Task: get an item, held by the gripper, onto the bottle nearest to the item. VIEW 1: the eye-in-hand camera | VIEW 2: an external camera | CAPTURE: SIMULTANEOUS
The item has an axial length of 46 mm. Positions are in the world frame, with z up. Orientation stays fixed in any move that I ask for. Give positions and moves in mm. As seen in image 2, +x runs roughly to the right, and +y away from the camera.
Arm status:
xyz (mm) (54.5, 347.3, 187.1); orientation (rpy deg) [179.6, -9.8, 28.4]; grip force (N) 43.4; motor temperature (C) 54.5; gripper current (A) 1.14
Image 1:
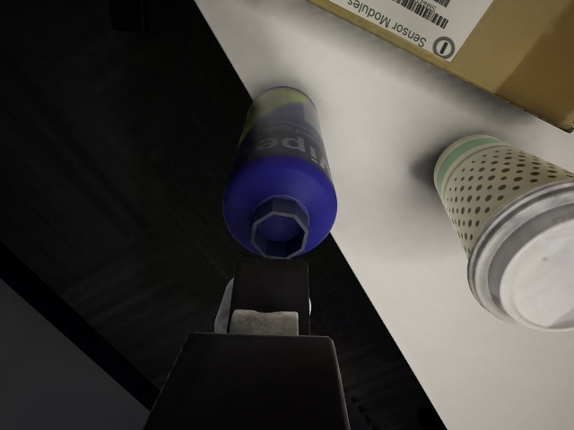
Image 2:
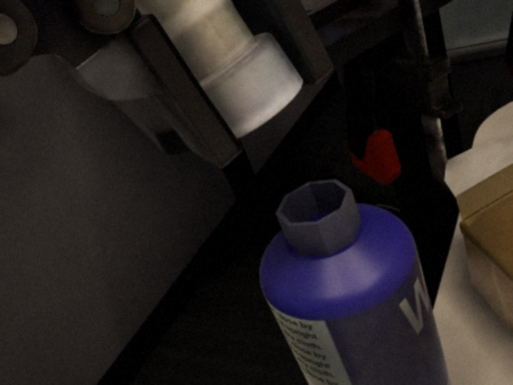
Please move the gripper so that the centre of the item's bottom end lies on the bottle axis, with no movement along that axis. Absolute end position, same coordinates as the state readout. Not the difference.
(60.1, 346.5, 187.1)

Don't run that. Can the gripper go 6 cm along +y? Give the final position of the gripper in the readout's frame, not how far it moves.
(54.5, 407.3, 187.1)
